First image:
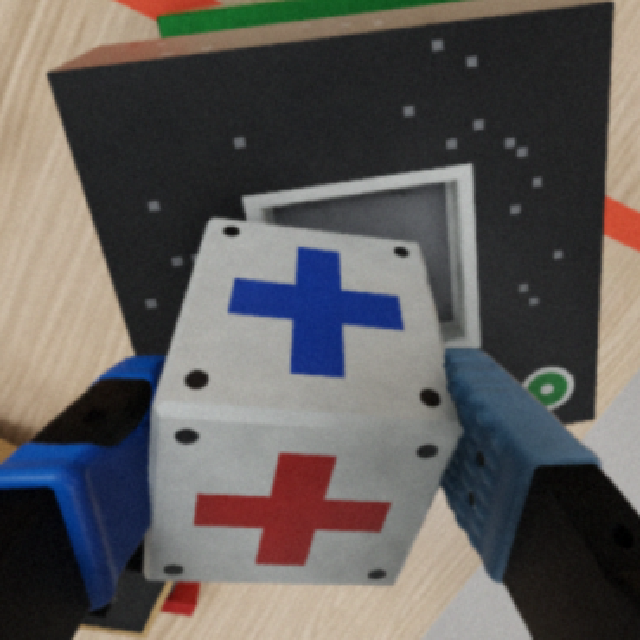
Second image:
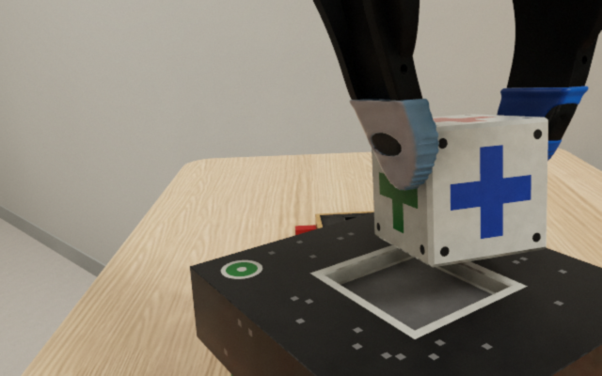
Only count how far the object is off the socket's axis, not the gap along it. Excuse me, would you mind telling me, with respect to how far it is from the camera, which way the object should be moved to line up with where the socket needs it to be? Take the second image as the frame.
Nearer the camera
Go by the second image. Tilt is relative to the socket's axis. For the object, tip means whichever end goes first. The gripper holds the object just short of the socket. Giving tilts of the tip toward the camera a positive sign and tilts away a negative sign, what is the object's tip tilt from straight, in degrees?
+8°
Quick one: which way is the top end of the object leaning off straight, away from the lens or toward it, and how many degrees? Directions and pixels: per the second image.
Away from the lens, 8°
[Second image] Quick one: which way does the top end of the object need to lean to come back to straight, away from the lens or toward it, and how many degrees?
Toward the lens, 8°
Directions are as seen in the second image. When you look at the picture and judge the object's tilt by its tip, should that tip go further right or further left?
The tip should go further left.
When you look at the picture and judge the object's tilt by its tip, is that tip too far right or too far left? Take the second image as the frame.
The tip is too far right.
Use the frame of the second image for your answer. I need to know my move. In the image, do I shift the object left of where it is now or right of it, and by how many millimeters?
Left of it, 14.5 mm
